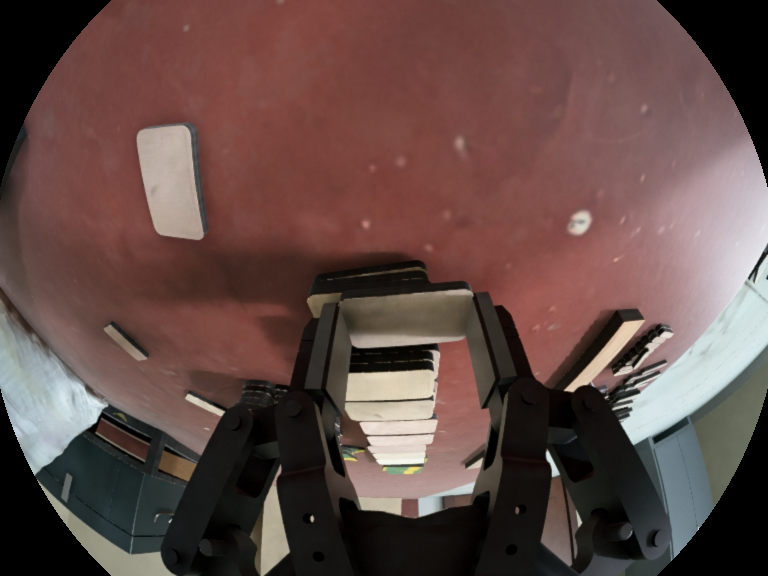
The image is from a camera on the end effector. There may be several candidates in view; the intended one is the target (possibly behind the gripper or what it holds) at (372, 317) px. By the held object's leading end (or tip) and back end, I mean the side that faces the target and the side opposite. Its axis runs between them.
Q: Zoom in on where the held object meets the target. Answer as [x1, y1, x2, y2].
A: [210, 80, 570, 440]
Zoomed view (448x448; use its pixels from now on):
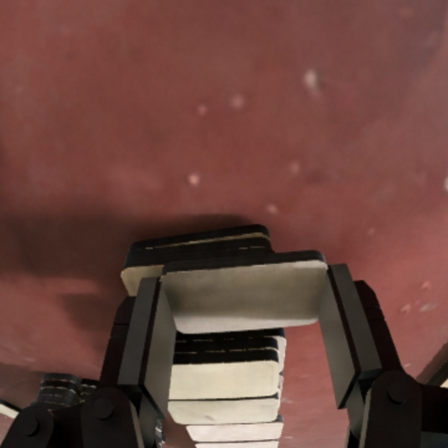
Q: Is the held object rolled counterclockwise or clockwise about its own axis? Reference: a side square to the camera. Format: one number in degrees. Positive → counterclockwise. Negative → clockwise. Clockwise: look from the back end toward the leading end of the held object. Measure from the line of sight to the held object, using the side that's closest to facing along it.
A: 2
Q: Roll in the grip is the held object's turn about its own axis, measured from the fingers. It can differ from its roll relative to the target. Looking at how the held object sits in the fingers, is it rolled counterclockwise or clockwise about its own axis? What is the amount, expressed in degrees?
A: 1 deg counterclockwise
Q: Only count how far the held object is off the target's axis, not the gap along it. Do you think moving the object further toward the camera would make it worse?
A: Yes
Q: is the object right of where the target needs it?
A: yes
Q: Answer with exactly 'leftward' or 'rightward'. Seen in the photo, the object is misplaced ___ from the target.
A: rightward
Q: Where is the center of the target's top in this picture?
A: (202,295)
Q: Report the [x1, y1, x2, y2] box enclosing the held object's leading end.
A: [158, 248, 325, 323]
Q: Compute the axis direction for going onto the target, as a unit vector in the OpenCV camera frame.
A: [0.02, -0.68, 0.73]
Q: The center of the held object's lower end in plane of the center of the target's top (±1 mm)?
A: yes
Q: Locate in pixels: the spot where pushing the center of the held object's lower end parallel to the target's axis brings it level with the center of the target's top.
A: (245,289)
